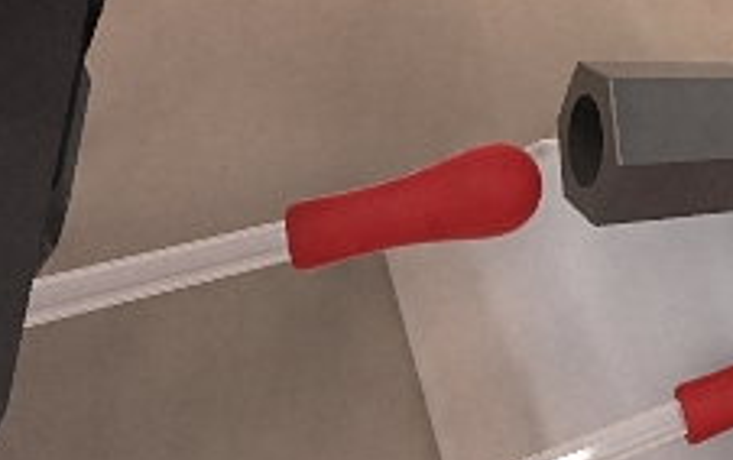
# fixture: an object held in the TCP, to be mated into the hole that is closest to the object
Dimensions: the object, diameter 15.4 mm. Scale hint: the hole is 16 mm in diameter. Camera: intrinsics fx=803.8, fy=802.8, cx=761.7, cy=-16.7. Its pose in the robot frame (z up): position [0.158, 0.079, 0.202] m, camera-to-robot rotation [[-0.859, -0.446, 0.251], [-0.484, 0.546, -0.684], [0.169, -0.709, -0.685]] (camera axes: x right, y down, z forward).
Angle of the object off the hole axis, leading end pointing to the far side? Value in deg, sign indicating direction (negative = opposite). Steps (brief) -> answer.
If it were straight, the object would be seen about 71° from end-on
It's seen about 85° from end-on
Its back end leans 85 - 71 = 14° to the far side, so its leading end points to the near side
Final answer: -14
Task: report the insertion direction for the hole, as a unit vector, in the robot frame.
[-0.60, -0.75, -0.29]
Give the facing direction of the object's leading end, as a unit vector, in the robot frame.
[-0.62, -0.78, 0.01]
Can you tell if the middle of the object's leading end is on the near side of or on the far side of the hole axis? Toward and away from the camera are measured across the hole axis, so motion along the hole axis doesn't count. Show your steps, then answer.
Leading end at [541, 177], hole at [584, 140]
Gap along the axis ≈ 6.5 mm
Pushed straight in, it lands at [577, 175]
Its miss has a component of 7.2 px to the far side
Scale that way ≈ 2.16 px/mm
Offset = 7.2 / 2.16 = 3.3 mm
Final answer: Far side
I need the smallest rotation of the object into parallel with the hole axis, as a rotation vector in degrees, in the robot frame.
[14, -11, -1]
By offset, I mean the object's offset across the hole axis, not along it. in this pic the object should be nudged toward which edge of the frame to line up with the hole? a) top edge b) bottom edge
a
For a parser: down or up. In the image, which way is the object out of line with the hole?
down
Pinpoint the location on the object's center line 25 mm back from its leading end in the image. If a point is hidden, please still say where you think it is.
[382, 216]
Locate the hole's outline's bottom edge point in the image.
[585, 188]
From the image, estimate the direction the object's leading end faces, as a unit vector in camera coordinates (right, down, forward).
[0.91, -0.16, 0.38]
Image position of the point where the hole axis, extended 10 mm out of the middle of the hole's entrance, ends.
[527, 143]
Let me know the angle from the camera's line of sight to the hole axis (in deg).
68
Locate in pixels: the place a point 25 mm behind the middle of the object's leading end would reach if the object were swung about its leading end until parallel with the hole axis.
[382, 188]
